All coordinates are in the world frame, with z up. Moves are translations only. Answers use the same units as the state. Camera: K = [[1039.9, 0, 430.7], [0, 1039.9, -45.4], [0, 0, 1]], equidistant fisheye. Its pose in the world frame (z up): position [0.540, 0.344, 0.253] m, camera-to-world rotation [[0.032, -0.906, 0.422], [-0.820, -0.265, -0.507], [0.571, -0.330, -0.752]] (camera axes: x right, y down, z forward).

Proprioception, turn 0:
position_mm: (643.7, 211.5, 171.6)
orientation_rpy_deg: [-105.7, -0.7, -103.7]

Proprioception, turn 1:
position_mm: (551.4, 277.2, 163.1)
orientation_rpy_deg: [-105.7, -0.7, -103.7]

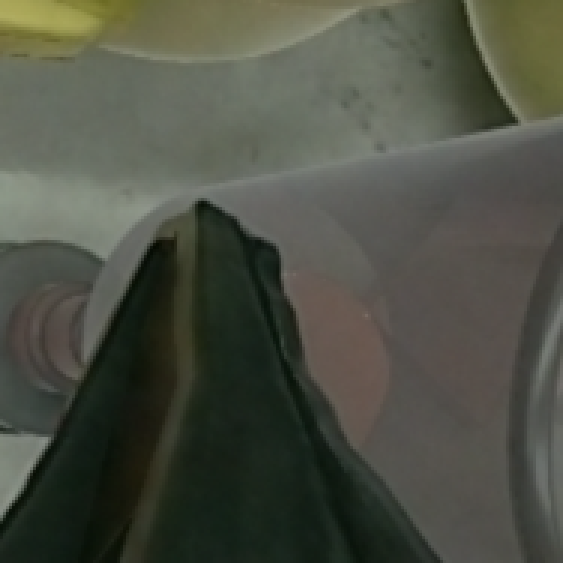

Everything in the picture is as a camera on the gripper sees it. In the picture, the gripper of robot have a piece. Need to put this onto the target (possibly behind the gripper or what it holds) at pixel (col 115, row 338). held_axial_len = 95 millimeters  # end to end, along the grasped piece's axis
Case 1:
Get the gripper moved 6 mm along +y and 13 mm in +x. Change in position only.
(13.0, 6.0, 0.0)
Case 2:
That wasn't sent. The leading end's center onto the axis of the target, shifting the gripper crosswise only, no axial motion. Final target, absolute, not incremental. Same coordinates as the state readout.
(552.1, 287.5, 163.1)
